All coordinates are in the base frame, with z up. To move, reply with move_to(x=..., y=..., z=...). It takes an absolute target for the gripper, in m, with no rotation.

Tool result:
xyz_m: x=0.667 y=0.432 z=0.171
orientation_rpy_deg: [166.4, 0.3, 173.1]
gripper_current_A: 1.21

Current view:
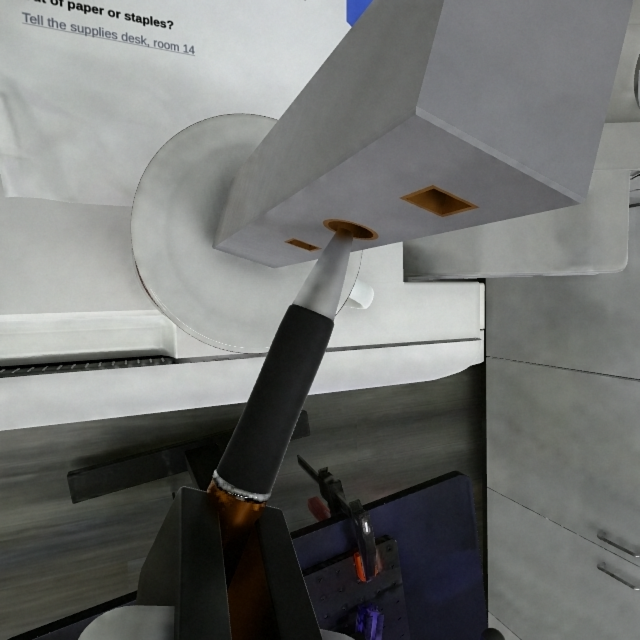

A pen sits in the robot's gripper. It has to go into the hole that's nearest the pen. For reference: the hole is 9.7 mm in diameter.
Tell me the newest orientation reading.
[166.4, 0.3, 173.1]
